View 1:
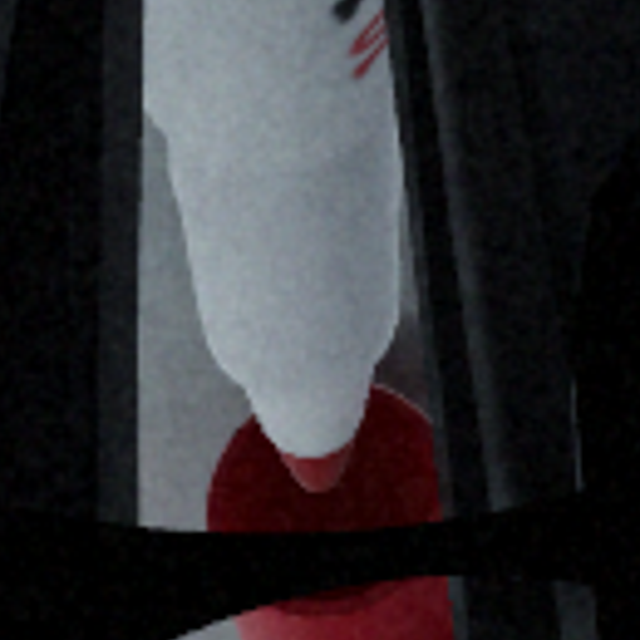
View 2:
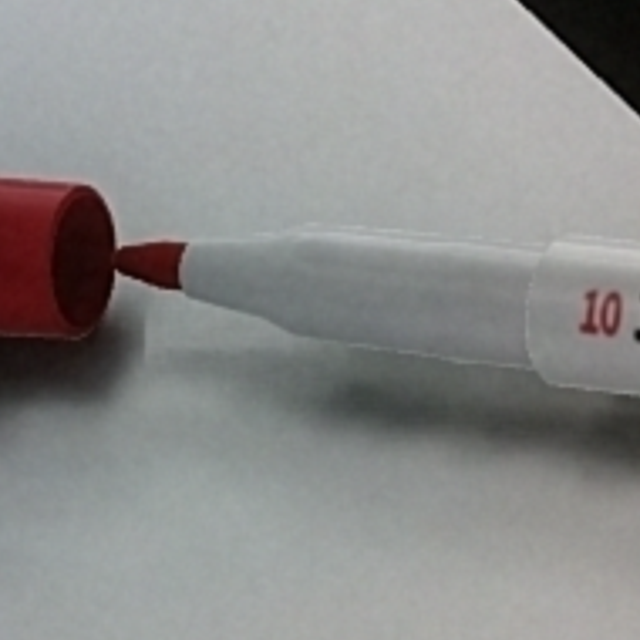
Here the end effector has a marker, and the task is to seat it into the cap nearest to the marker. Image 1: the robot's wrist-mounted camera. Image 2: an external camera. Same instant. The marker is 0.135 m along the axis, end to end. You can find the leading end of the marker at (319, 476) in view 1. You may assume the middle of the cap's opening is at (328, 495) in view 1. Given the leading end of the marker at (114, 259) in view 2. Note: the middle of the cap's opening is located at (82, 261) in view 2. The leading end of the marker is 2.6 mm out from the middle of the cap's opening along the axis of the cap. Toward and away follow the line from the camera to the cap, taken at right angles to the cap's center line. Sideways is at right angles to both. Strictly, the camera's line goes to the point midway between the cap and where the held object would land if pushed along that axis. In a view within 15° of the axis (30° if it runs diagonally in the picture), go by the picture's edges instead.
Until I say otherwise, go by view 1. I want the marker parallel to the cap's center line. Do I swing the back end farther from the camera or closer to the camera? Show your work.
If it were straight, the marker would be seen about 27° from end-on
It's seen about 25° from end-on
Its back end leans 27 - 25 = 2° closer to the camera, so its leading end points farther from the camera
=> Farther

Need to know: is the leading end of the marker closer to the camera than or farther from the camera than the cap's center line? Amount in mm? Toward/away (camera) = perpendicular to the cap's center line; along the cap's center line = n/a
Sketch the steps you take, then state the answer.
View 1: leading end at (319, 476), cap at (328, 495)
View 2: leading end at (114, 259), cap at (82, 261)
Let g be the gap along the axis, d the offset away from view 1's camera, and s the offset to the right in view 1
s ≈ -0.1 mm
In view 1 it looks 0.8 mm out along the axis: 0.44 g + 0.9 d = 0.8
In view 2 it looks 2.2 mm out along the axis: 0.89 g + 0.36 d - 0.29 s = 2.2
Solving: g = 2.6 mm, d = -0.4 mm
=> 0.4 mm closer

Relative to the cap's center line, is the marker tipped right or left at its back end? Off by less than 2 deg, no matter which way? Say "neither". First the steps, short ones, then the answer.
Leading end at (319, 476)
30 mm back along its center line: (280, 121)
If it were straight, that would be at (203, 117)
The difference has a component of 71.2 px right
At about 27.5 px/mm, that's 71.2 / 27.5 = 2.6 mm
Its back end leans asin(2.6 / 30) = 5° that way, so its leading end points left
=> Right
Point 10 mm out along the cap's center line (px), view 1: (294, 389)
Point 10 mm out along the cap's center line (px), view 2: (211, 269)
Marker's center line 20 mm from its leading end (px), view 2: (363, 287)
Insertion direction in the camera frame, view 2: [-0.89, -0.06, 0.45]
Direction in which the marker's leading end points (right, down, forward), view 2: [-0.85, -0.10, 0.52]
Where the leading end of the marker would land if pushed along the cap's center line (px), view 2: (81, 256)
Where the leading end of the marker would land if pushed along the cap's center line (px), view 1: (328, 503)
